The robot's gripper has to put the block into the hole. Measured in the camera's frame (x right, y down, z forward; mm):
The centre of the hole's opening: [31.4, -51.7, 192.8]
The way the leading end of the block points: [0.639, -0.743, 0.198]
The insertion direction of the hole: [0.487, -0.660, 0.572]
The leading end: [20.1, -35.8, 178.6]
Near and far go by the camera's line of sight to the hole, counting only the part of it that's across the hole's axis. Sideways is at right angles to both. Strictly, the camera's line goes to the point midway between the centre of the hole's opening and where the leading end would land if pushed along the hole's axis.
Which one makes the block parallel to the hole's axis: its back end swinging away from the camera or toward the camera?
toward

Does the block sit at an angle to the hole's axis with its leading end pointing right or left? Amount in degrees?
right, 3°

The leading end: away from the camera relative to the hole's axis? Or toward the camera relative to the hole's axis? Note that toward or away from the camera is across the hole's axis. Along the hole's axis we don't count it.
toward
